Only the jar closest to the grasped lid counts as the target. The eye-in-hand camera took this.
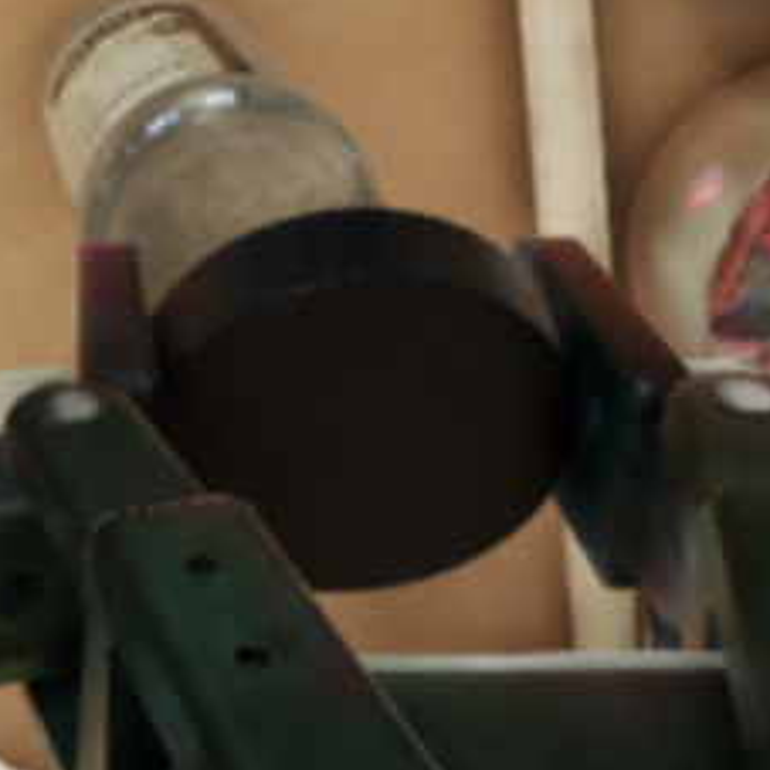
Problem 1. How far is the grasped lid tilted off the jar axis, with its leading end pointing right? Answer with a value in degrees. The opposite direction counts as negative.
+5
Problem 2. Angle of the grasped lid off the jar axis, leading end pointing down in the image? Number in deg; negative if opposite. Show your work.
Leading end at (341, 373)
10 mm back along its center line: (357, 443)
If it were straight, that would be at (369, 418)
The difference has a component of 27.5 px down in the image
At about 9.28 px/mm, that's 27.5 / 9.28 = 3.0 mm
Its tail end leans asin(3.0 / 10) = 17° that way, so its leading end points up in the image
So: -17
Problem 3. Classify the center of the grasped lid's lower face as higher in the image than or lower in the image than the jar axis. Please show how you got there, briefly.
Leading end at (341, 373), jar at (257, 270)
Gap along the axis ≈ 31.5 mm
Pushed straight on, it lands at (271, 264)
Its miss has a component of 5.5 px up in the image
Scale that way ≈ 7.58 px/mm
Offset = 5.5 / 7.58 = 0.7 mm
So: higher
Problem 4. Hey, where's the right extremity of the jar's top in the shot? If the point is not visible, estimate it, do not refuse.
(398, 264)
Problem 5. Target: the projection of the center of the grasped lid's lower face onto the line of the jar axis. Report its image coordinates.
(324, 381)
